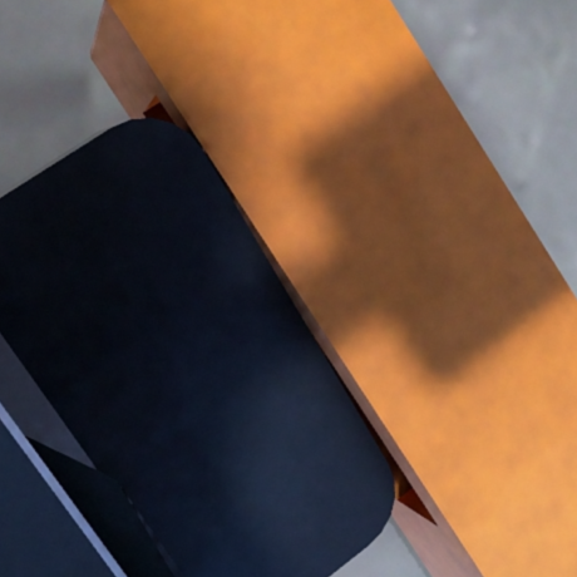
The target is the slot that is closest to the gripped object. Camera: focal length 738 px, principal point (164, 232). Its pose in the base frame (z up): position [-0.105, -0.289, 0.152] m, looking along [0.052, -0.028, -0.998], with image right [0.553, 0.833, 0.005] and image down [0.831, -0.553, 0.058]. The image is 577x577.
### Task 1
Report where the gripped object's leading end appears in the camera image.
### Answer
(286, 308)

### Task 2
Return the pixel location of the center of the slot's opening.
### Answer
(285, 313)

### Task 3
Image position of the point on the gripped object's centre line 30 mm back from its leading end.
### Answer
(133, 416)

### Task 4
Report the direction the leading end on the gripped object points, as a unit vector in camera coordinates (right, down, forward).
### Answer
[0.82, -0.55, 0.16]

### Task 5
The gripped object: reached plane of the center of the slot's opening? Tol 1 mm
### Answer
yes

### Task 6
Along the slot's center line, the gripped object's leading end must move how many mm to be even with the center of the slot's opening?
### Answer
0.4 mm

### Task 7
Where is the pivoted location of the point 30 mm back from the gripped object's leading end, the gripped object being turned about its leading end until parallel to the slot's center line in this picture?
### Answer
(134, 418)

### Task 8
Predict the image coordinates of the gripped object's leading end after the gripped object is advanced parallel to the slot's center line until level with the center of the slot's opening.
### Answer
(288, 307)

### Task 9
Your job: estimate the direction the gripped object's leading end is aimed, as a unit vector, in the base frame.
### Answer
[0.01, 0.98, -0.18]

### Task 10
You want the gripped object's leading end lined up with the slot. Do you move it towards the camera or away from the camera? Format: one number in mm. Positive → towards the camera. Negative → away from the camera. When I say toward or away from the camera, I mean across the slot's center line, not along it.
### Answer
-3.7

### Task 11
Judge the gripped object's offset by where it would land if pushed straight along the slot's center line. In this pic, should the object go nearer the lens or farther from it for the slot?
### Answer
Farther

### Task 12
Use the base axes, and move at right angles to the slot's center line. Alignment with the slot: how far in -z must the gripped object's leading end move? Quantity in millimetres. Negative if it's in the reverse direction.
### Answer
3.4

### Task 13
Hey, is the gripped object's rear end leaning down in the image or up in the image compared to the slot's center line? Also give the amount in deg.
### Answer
up, 0.6 degrees

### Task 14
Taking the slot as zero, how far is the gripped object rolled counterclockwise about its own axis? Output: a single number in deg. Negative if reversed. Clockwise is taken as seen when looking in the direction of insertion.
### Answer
-8.6

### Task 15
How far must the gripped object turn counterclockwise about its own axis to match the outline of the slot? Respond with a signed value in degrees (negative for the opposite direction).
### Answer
8.6

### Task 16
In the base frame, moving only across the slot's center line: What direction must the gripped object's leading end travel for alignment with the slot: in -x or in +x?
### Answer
+x

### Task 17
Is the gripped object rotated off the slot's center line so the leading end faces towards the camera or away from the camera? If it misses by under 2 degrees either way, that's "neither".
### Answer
neither

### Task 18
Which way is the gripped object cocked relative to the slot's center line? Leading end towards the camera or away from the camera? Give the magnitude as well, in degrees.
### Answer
towards, 0.7 degrees

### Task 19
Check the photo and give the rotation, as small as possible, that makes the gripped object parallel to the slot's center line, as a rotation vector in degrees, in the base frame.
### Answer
[-1, 0, 0]

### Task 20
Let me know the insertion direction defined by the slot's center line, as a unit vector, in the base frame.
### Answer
[0.00, 0.98, -0.20]
